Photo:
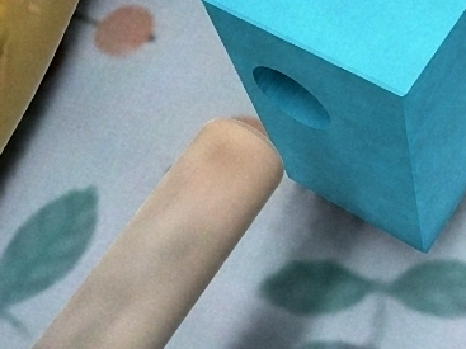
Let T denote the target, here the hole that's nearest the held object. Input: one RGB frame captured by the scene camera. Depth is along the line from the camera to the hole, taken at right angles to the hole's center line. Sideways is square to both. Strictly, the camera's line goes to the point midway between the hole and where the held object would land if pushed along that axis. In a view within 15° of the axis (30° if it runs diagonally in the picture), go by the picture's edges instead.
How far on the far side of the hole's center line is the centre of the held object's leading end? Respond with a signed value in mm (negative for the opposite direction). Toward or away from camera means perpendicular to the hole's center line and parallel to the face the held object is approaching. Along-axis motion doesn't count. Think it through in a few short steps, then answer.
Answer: Leading end at (256, 135), hole at (291, 99)
Gap along the axis ≈ 12.0 mm
Pushed straight in, it lands at (296, 82)
Its miss has a component of 16.1 px nearer to the camera
Scale that way ≈ 1.92 px/mm
Offset = 16.1 / 1.92 = 8.4 mm
Final answer: -8.4

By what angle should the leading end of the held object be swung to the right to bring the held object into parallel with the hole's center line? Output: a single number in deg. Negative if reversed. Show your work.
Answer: Leading end at (256, 135)
30 mm back along its center line: (148, 281)
If it were straight, that would be at (146, 281)
The difference has a component of 1.7 px to the right
At about 6.48 px/mm, that's 1.7 / 6.48 = 0.3 mm
Its tail end leans asin(0.3 / 30) = 1° that way, so its leading end points to the left
Final answer: 1

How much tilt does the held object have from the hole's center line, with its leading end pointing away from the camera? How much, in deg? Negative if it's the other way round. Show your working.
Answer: If it were straight, the held object would be seen about 74° from end-on
It's seen about 71° from end-on
Its tail end leans 74 - 71 = 3° nearer to the camera, so its leading end points further from the camera
Final answer: 3

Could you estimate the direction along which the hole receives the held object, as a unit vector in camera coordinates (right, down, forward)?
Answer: [0.54, -0.80, 0.27]

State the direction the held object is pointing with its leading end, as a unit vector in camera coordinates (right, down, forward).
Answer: [0.51, -0.79, 0.33]

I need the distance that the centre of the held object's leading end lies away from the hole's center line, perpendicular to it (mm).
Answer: 8.5
